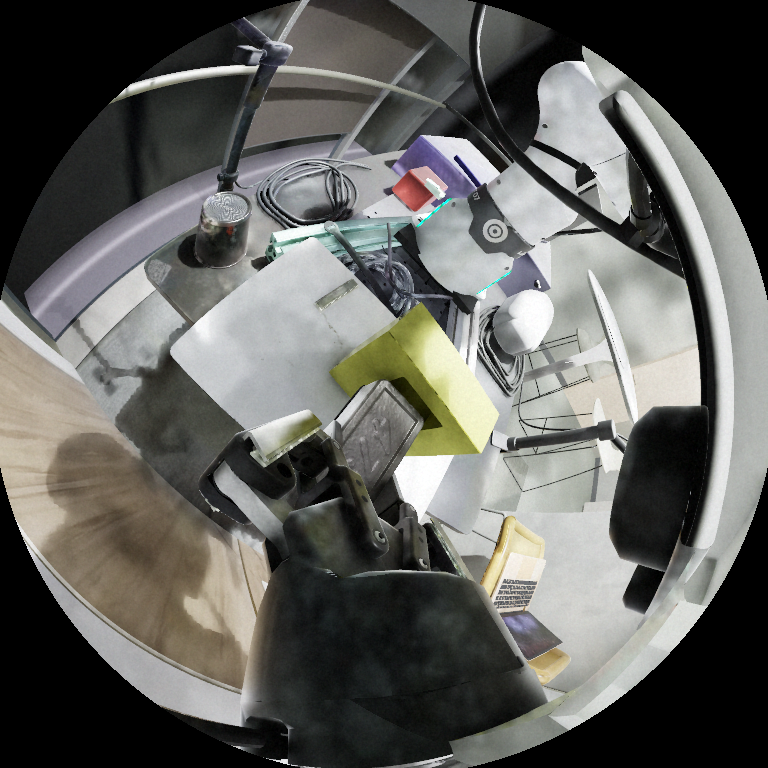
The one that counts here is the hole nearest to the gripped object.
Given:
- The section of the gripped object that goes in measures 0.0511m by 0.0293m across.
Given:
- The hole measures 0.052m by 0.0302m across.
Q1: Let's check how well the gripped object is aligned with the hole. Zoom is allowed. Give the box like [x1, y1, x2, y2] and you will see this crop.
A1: [300, 340, 460, 500]
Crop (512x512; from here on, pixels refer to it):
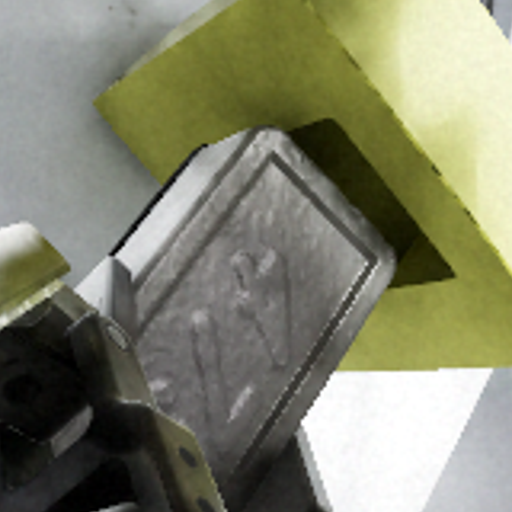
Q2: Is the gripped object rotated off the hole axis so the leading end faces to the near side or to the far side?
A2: near side
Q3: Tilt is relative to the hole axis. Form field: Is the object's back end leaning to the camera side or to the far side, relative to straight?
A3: The back end leans 3° to the far side.
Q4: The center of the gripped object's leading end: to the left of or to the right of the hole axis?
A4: left
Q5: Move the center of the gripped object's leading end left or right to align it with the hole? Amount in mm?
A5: 12.3 mm right
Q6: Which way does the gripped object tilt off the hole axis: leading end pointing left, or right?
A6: left
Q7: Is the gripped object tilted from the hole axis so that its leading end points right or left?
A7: left
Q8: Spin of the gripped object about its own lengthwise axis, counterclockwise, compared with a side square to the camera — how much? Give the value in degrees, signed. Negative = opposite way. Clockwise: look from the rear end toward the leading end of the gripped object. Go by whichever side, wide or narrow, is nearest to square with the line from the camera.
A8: -22
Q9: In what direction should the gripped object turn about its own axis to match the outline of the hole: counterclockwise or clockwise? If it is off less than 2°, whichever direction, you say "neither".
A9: neither
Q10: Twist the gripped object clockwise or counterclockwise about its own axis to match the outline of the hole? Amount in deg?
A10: 0°
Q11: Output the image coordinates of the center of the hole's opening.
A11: [356, 209]
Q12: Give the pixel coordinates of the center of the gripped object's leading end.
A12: [304, 193]
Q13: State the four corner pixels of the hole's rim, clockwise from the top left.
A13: [256, 142], [329, 112], [460, 278], [378, 290]
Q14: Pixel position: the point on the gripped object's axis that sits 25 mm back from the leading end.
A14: [250, 271]
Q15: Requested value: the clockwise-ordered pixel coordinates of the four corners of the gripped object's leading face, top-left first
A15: [213, 141], [275, 114], [400, 246], [329, 258]
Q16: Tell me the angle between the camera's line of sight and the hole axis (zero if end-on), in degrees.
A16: 56
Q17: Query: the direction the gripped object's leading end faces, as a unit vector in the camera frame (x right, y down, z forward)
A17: [0.52, -0.69, 0.51]
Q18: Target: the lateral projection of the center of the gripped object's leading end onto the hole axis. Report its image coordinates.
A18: [348, 220]
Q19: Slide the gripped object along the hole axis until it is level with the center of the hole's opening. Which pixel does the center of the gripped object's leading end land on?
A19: [313, 182]
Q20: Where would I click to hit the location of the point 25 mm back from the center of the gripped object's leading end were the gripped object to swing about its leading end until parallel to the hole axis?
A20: [245, 264]
